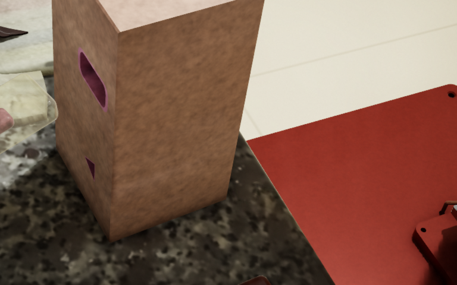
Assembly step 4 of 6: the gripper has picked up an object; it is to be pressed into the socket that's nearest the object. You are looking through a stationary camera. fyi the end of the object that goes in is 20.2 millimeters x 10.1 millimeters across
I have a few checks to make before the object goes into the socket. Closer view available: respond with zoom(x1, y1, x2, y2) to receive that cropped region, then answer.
zoom(0, 0, 170, 170)
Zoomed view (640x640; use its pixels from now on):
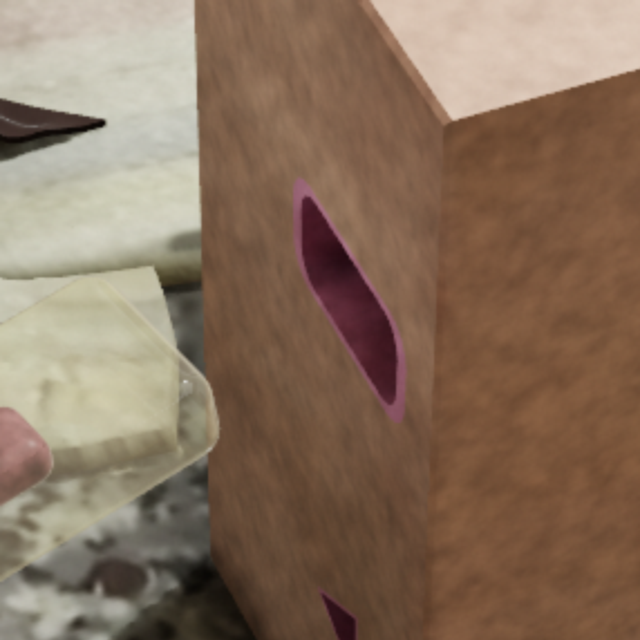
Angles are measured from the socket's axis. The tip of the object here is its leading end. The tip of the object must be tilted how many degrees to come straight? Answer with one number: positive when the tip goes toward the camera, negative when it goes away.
+2°
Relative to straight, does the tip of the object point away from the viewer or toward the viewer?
away
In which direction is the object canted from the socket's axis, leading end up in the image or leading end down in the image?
up
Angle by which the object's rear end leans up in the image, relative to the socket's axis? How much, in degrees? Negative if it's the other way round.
-14
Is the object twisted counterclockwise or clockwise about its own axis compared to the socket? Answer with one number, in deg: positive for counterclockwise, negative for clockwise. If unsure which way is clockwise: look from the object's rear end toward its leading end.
0
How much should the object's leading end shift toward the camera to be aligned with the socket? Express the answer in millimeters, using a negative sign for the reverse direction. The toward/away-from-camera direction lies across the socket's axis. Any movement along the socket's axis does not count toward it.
-3
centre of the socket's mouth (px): [348, 300]
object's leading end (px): [166, 351]
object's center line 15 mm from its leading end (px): [25, 436]
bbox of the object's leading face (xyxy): [104, 268, 229, 435]
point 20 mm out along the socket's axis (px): [145, 360]
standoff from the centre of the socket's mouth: 19 mm
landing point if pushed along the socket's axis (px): [355, 295]
